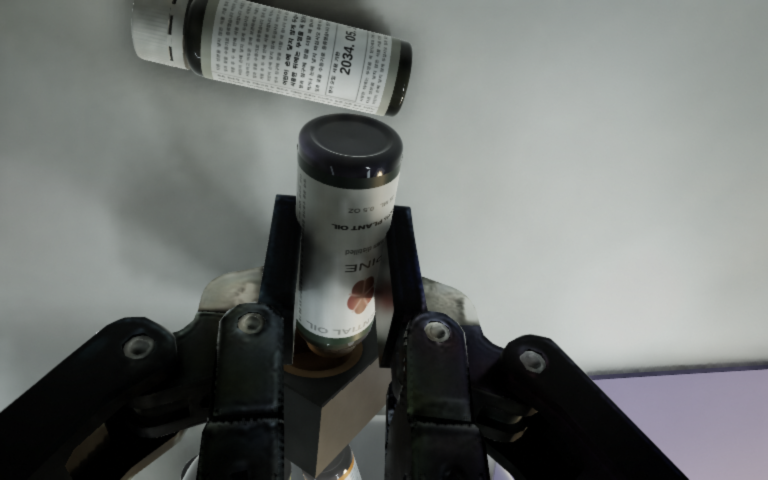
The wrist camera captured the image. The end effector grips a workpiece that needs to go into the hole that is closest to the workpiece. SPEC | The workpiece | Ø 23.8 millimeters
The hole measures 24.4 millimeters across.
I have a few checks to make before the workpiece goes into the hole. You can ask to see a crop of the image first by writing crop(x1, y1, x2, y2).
crop(160, 0, 630, 470)
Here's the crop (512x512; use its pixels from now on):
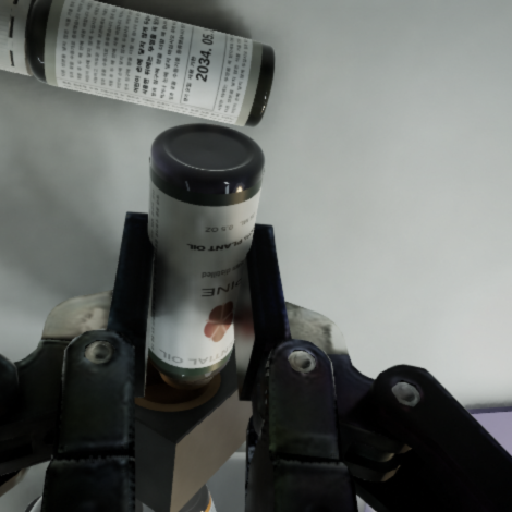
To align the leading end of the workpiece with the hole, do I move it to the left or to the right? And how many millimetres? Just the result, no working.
5.0 mm left
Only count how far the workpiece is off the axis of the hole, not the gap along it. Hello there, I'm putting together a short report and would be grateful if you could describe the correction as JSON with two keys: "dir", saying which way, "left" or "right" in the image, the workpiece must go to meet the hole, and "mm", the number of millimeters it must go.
{"dir": "left", "mm": 5.0}
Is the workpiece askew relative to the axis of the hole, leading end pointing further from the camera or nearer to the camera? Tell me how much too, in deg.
14° further
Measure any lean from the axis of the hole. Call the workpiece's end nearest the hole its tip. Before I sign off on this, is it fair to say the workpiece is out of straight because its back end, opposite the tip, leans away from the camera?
No
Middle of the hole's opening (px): [168, 375]
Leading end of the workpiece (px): [187, 367]
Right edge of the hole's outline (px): [211, 378]
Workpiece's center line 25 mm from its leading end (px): [193, 304]
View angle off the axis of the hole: 52°
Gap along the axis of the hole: 3.5 mm
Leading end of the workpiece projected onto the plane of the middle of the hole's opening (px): [186, 376]
